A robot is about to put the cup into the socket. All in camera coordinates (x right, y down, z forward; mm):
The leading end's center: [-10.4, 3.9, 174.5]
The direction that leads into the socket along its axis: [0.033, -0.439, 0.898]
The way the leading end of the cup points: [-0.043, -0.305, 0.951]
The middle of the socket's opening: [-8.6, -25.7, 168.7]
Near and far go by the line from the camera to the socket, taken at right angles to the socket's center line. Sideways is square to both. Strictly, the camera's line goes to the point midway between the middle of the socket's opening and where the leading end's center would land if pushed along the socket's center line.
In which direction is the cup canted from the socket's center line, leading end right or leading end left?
left
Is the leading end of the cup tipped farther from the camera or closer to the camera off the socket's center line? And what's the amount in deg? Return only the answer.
farther, 9°
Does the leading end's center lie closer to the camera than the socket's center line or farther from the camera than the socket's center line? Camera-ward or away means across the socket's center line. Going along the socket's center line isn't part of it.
farther
